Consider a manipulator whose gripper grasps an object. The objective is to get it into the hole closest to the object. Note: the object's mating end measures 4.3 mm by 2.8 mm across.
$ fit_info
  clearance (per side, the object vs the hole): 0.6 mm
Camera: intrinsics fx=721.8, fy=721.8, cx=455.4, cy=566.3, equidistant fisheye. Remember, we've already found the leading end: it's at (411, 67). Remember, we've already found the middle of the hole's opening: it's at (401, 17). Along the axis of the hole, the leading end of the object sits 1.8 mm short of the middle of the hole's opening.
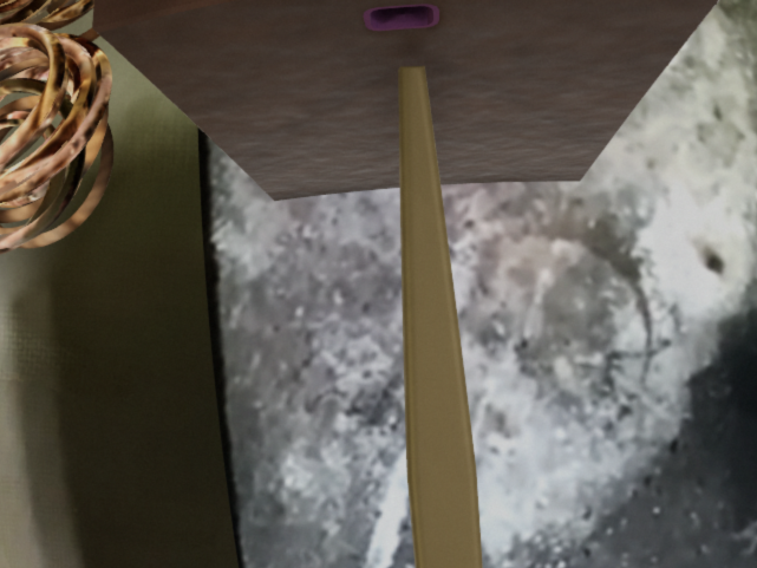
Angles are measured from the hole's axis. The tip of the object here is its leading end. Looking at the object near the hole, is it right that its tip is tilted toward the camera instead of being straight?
Yes
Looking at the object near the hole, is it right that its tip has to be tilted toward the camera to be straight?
No
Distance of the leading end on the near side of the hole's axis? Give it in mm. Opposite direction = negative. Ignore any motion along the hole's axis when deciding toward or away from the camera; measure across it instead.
-7.9
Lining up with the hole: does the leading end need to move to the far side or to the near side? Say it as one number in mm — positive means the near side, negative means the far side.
7.9
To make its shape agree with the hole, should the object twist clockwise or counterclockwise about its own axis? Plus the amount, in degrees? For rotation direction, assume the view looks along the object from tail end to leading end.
Counterclockwise, 11°
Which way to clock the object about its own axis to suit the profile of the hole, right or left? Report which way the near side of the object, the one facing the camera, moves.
Left
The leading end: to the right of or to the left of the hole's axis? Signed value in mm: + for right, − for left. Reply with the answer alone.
0.6
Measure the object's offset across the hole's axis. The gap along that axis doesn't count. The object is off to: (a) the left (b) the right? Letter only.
b
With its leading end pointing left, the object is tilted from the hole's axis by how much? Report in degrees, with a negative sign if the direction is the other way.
1
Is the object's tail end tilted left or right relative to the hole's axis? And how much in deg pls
Right, 1°
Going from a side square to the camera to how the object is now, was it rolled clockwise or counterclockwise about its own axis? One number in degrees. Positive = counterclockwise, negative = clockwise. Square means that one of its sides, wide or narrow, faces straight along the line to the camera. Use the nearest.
-10
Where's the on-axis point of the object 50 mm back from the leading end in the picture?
(447, 543)
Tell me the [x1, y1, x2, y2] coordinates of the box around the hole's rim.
[367, 5, 433, 29]
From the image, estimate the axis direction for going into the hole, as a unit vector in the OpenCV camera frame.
[-0.06, -0.96, -0.26]
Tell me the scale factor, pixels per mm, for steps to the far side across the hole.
5.0
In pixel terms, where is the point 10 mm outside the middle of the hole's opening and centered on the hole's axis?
(407, 115)
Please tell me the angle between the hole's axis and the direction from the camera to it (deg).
61°
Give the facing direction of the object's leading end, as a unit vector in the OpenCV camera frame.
[-0.07, -0.91, -0.40]
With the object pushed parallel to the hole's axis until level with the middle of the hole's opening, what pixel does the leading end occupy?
(410, 52)
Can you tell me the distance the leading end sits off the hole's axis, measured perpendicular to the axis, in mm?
7.9 mm
